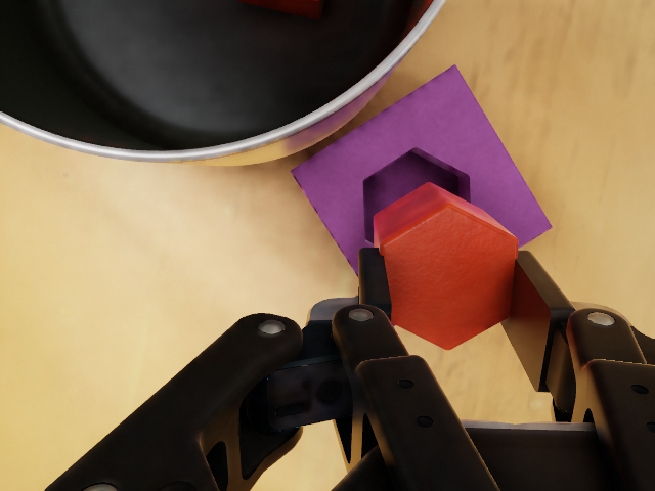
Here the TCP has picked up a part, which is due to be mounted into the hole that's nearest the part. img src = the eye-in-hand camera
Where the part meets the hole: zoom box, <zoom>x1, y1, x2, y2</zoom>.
<zoom>260, 120, 610, 470</zoom>
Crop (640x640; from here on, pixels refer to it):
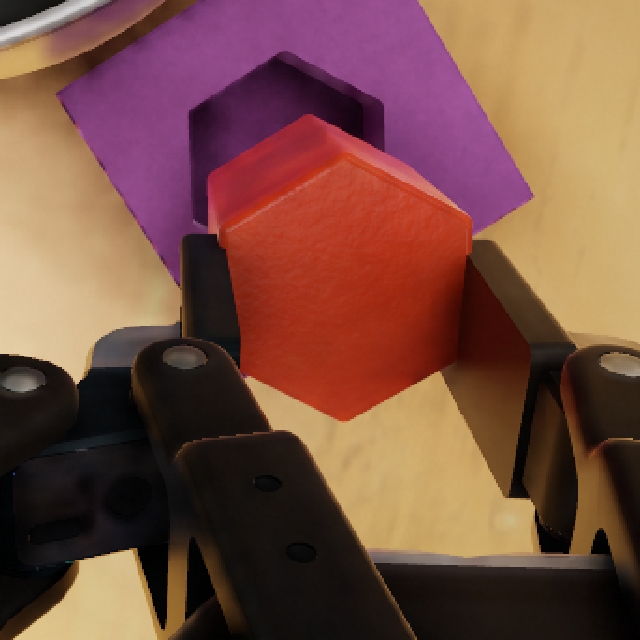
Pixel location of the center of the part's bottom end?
(308, 226)
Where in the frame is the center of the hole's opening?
(287, 163)
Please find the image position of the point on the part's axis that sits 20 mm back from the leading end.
(324, 256)
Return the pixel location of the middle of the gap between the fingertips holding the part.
(334, 289)
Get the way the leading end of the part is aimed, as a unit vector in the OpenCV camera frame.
[0.03, -0.25, 0.97]
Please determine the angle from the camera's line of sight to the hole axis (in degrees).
10
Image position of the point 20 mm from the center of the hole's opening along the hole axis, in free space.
(307, 168)
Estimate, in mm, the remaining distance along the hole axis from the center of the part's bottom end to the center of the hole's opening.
Hard to tell from nearly end-on: roughly 0 to 14 mm. A look from the side would settle it.
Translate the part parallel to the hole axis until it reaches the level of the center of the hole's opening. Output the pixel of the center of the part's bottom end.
(298, 220)
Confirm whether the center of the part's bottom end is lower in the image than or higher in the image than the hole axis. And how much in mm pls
11.1 mm lower
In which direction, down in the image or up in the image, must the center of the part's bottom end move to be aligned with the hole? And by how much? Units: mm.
11.1 mm up
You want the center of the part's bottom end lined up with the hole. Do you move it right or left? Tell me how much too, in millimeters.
2.2 mm left
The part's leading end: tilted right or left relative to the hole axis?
right
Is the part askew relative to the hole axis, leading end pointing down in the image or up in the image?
up
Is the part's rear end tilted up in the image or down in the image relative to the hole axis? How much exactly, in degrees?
9° down
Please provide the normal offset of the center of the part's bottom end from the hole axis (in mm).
11.4
